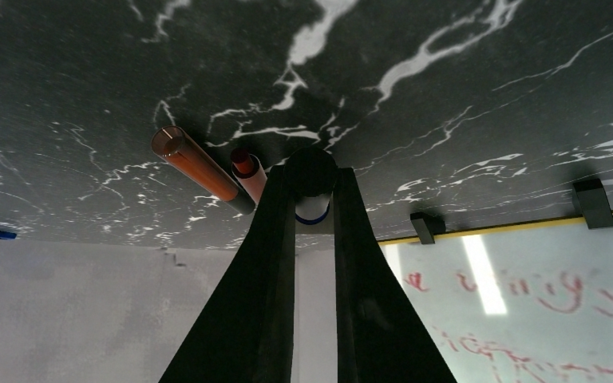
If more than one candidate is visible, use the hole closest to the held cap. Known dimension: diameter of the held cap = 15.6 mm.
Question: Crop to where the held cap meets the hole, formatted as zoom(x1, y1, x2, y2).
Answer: zoom(250, 140, 350, 240)
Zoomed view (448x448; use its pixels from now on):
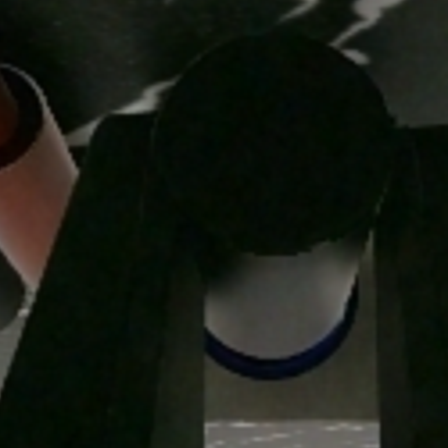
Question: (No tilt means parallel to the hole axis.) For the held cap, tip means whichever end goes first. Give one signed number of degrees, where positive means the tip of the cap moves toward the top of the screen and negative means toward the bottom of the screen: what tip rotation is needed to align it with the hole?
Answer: 10
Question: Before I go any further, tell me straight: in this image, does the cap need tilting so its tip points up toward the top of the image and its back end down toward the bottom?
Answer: Yes
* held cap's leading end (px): [270, 283]
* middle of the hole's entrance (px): [269, 291]
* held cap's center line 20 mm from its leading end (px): [272, 225]
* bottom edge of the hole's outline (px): [269, 369]
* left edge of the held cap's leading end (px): [192, 283]
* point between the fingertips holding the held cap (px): [275, 238]
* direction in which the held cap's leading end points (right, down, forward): [0.01, 0.29, 0.96]
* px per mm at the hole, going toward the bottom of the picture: 8.6
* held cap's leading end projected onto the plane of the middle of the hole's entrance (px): [268, 292]
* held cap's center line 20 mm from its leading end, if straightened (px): [272, 267]
